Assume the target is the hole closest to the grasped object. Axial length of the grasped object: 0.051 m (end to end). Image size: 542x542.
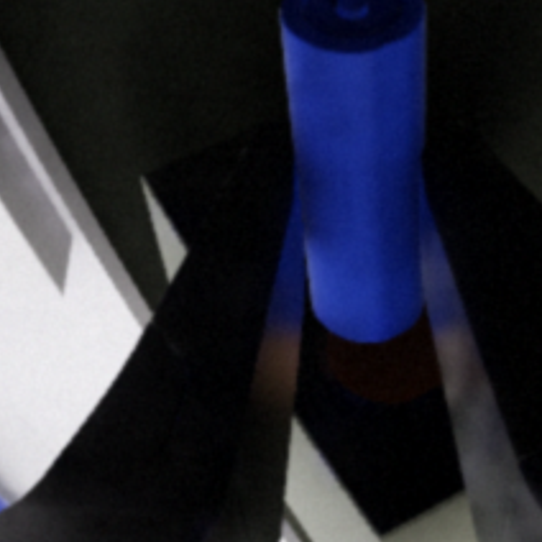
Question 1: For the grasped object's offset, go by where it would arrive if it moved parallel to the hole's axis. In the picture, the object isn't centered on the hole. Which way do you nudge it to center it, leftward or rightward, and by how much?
Rightward, 2.7 mm
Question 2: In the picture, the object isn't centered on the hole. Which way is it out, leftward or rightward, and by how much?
Leftward, 2.7 mm
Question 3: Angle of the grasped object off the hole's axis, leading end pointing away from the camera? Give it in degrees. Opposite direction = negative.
-1.2
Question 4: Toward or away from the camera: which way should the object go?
Toward the camera
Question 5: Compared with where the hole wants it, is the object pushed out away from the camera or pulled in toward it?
Pushed out
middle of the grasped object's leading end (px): [368, 303]
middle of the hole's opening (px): [391, 347]
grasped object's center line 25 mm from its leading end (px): [362, 175]
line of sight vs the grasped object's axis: 35.9 degrees
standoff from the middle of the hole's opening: 2.0 mm
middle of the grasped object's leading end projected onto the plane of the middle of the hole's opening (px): [368, 312]
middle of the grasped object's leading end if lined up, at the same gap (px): [391, 339]
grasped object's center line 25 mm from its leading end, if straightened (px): [359, 179]
